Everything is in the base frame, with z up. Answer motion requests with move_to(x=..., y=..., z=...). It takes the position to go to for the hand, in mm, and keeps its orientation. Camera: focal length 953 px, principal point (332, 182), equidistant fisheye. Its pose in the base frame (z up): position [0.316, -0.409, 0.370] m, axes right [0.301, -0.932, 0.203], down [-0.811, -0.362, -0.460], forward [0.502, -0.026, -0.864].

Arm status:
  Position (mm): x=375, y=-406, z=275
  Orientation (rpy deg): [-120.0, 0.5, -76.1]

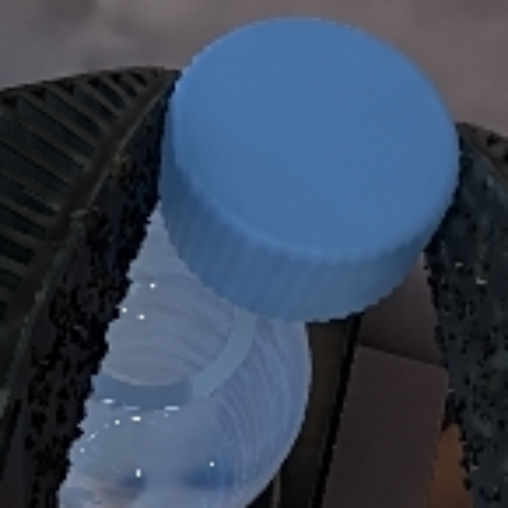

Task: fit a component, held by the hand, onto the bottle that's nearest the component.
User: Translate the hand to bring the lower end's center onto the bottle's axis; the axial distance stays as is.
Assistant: move_to(x=371, y=-392, z=275)
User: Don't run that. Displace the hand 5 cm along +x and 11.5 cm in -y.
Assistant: move_to(x=425, y=-521, z=275)
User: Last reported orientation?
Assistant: [-120.0, 0.5, -76.1]
